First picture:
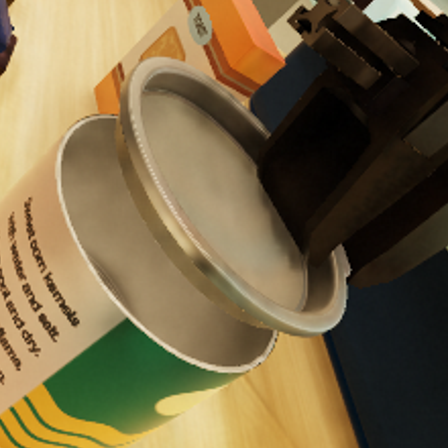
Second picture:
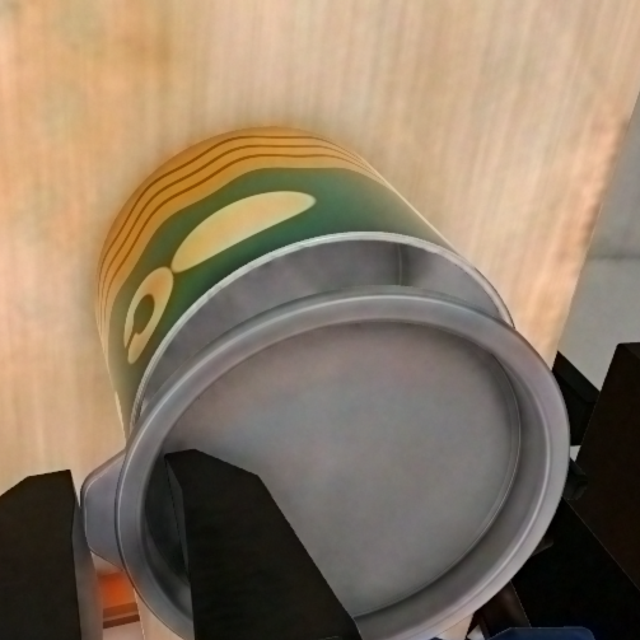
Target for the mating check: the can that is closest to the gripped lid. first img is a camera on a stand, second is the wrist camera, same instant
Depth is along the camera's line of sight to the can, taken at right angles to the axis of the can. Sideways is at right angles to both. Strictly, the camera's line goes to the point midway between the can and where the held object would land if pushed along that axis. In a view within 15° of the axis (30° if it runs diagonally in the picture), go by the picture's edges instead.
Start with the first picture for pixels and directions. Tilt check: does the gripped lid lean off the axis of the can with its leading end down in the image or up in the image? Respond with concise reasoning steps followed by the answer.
Leading end at (213, 200)
10 mm back along its center line: (247, 175)
If it were straight, that would be at (245, 174)
The difference has a component of 2.8 px down in the image
At about 4.84 px/mm, that's 2.8 / 4.84 = 0.6 mm
Its back end leans asin(0.6 / 10) = 3° that way, so its leading end points up in the image
Answer: Up
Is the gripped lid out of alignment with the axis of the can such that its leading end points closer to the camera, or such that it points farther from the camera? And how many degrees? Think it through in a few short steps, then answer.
If it were straight, the gripped lid would be seen about 63° from end-on
It's seen about 64° from end-on
Its back end leans 64 - 63 = 1° farther from the camera, so its leading end points closer to the camera
Answer: Closer, 1 degree
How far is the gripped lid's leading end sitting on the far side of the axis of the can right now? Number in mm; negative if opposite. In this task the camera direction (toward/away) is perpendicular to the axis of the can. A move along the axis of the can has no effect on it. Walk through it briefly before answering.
The first picture: leading end at (213, 200), can at (175, 227)
The second picture: leading end at (333, 475), can at (330, 428)
Let g be the gap along the axis, d the offset away from the first picture's camera, and s the offset downward in the first picture
s ≈ 0.6 mm
In the first picture it looks 10.1 mm out along the axis: 0.85 g + 0.52 d = 10.1
In the second picture it looks -3.1 mm across the axis (right is positive): -0.96 d - 0.29 s = -3.1
Solving: g = 10.0 mm, d = 3.0 mm
Answer: 3.0
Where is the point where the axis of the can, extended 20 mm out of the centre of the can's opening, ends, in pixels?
(239, 175)
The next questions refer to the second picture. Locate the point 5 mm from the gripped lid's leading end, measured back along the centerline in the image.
(341, 494)
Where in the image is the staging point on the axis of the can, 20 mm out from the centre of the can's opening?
(373, 504)
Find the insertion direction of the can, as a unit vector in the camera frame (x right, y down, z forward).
[-0.23, -0.61, 0.76]
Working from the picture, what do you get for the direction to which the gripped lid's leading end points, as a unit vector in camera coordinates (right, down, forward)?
[-0.17, -0.60, 0.78]
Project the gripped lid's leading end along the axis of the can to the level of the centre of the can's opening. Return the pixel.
(314, 439)
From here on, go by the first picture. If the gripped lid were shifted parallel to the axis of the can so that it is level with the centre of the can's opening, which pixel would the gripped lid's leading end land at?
(182, 225)
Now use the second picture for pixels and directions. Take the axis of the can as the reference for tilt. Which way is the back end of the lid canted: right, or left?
It's canted left.
